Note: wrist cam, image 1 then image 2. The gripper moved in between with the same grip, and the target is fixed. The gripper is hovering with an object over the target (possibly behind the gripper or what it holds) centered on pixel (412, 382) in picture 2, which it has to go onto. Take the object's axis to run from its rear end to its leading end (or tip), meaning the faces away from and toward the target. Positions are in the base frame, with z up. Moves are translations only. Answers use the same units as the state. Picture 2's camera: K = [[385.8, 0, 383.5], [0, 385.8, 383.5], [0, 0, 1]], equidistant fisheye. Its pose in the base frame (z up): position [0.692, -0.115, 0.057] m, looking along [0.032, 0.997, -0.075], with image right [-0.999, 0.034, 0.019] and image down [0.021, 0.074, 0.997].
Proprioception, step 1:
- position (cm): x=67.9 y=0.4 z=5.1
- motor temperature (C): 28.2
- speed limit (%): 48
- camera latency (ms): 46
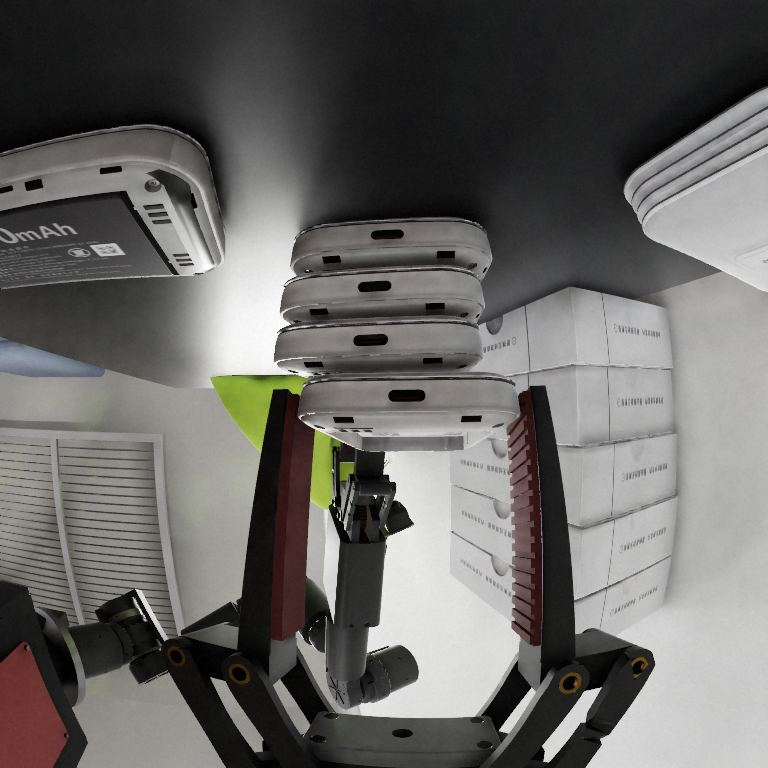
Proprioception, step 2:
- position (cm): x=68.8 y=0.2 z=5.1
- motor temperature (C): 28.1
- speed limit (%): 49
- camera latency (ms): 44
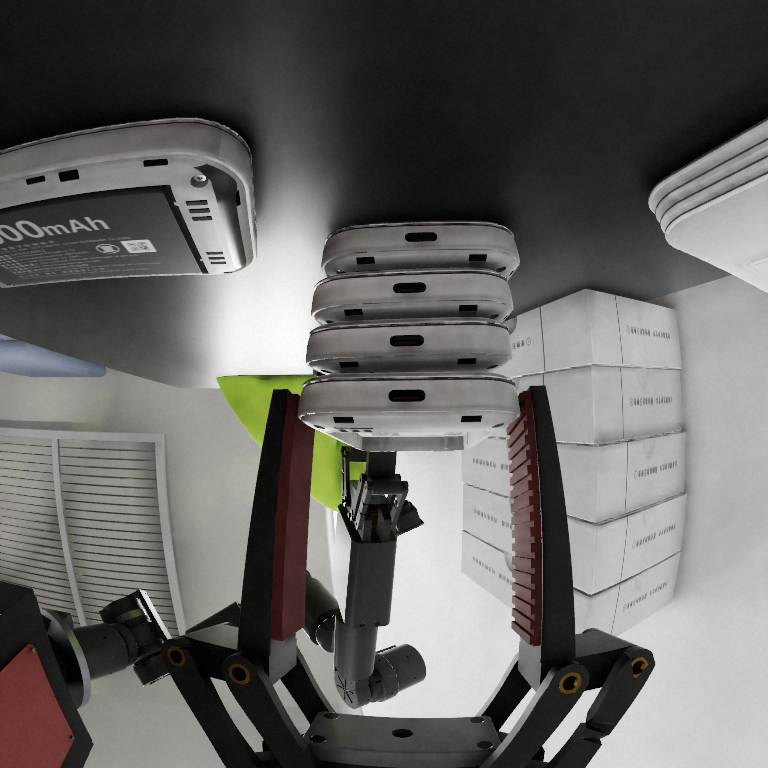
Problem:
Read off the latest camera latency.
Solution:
44 ms
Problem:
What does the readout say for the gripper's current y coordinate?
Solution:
0.2 cm
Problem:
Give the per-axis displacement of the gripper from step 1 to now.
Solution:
x=0.9 y=-0.2 z=0.0
